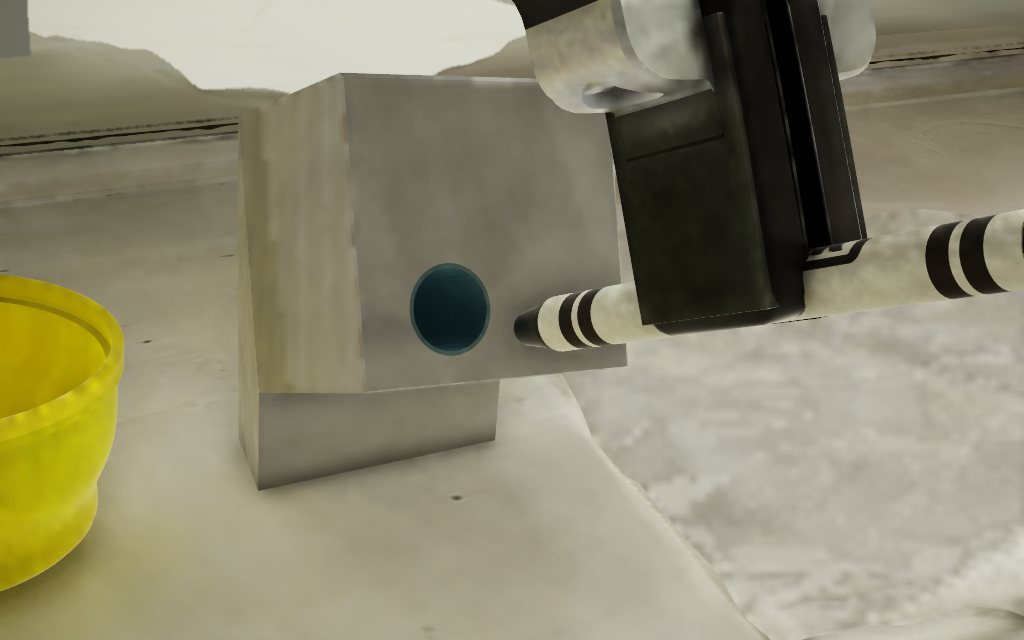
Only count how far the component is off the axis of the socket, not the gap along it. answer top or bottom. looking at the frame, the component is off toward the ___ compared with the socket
bottom
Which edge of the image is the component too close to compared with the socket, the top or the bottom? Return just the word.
bottom
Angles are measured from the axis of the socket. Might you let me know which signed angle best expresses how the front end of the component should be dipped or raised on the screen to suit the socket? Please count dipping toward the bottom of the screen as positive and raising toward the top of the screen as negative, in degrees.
-3.1°
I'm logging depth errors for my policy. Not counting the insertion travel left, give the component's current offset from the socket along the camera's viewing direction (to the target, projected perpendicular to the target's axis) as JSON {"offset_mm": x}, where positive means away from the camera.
{"offset_mm": 5.9}
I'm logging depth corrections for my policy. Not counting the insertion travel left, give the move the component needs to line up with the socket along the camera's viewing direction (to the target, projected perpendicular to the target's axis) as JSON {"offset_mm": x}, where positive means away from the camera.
{"offset_mm": -5.9}
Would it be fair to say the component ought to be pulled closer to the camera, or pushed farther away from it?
pulled
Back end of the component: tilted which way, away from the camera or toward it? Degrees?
Away from the camera, 4.0°
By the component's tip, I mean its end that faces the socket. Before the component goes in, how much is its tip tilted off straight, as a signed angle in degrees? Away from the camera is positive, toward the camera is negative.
-4.0°
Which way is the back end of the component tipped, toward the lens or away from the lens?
Away from the lens
